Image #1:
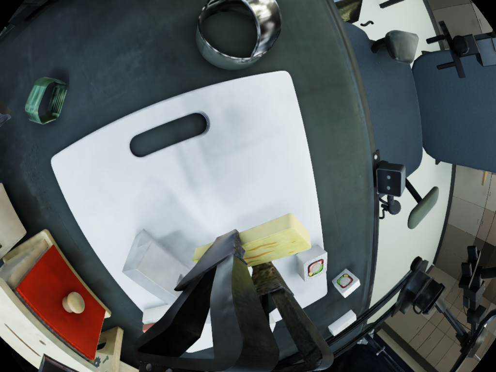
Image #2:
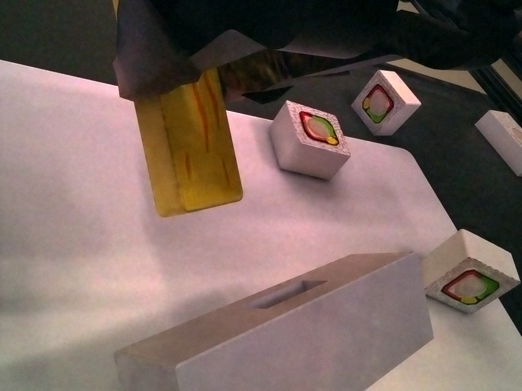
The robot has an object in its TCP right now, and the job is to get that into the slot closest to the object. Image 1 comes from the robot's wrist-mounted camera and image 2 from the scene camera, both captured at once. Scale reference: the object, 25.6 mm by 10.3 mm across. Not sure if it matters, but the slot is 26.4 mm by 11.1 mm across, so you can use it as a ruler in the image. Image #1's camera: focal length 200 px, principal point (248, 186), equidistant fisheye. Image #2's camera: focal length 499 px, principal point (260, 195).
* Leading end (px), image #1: (205, 261)
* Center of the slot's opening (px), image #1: (190, 287)
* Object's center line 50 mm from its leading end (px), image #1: (263, 244)
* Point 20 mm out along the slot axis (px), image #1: (206, 285)
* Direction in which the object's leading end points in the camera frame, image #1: [-0.81, 0.41, 0.43]
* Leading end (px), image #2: (203, 209)
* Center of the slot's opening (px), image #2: (285, 293)
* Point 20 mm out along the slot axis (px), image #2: (271, 224)
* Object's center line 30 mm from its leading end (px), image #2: (181, 104)
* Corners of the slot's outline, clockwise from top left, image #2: (238, 307), (301, 280), (329, 280), (266, 309)
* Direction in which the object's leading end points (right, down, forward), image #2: [0.20, 0.98, 0.01]
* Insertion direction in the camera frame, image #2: [0.20, 0.98, 0.02]
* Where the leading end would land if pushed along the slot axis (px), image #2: (223, 306)
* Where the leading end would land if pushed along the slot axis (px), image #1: (182, 267)

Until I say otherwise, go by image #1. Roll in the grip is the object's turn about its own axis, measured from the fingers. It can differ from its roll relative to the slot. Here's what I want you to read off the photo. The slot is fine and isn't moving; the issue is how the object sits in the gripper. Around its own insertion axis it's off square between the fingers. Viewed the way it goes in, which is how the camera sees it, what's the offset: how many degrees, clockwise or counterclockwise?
6 degrees counterclockwise

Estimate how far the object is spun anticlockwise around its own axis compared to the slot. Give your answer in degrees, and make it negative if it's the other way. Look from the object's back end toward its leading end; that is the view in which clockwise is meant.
10

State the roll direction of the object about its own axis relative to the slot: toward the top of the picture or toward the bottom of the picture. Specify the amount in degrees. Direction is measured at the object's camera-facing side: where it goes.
Down, 10°
